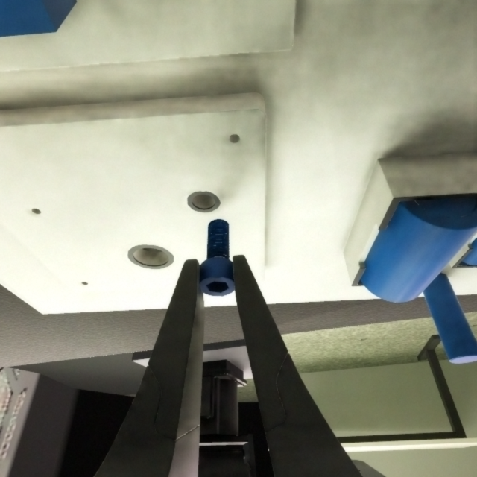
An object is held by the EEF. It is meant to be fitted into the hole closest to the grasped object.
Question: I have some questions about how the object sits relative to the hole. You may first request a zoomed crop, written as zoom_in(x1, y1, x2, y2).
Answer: zoom_in(140, 160, 290, 310)
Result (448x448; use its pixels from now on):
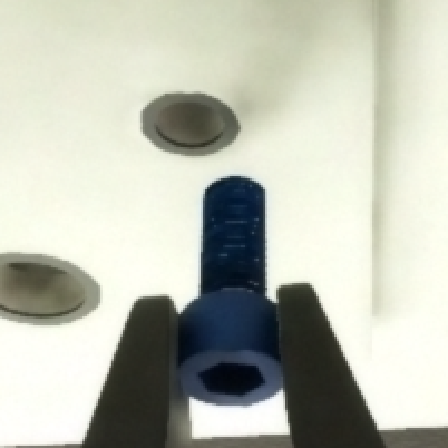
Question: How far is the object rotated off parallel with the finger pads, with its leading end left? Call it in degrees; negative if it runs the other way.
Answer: -2
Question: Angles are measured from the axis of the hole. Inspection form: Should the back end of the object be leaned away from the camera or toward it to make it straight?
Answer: The back end should be leaned 5° away from the camera.
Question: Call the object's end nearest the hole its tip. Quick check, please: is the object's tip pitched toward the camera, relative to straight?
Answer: No
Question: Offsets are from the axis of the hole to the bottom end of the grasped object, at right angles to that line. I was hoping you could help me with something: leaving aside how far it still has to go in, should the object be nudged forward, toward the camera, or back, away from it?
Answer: forward
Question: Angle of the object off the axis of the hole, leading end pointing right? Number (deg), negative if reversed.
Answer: 0
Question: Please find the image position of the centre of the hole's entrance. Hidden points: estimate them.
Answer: (189, 125)
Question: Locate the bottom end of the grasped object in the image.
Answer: (234, 194)
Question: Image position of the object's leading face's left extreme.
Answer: (202, 193)
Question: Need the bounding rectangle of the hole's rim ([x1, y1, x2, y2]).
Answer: [154, 101, 224, 148]
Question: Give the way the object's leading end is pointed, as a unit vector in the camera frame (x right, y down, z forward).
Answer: [-0.03, -0.76, 0.65]
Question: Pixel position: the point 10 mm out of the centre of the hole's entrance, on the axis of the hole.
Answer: (186, 185)
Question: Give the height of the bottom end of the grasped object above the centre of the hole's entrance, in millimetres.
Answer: 8.7 mm
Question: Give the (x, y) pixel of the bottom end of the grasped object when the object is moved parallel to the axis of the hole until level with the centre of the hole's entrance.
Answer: (235, 144)
